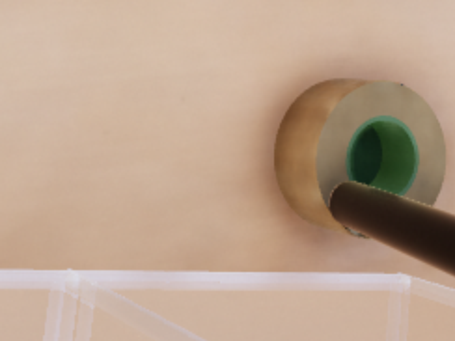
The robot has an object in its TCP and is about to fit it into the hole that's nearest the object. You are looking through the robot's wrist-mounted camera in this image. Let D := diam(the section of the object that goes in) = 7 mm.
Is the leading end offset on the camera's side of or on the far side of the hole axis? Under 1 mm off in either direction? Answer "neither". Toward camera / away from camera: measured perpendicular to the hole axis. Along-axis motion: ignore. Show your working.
Leading end at (343, 200), hole at (383, 159)
Gap along the axis ≈ 1.7 mm
Pushed straight in, it lands at (338, 199)
Its miss has a component of 37.6 px towards the camera
Scale that way ≈ 5.42 px/mm
Offset = 37.6 / 5.42 = 6.9 mm
Answer: camera's side
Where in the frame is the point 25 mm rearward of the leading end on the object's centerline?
(429, 235)
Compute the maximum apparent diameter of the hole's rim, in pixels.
79 px
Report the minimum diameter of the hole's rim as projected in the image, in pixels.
65 px
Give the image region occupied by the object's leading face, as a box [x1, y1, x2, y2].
[324, 178, 362, 222]
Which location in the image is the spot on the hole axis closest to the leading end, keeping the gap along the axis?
(388, 160)
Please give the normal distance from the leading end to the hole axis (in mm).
10.0 mm
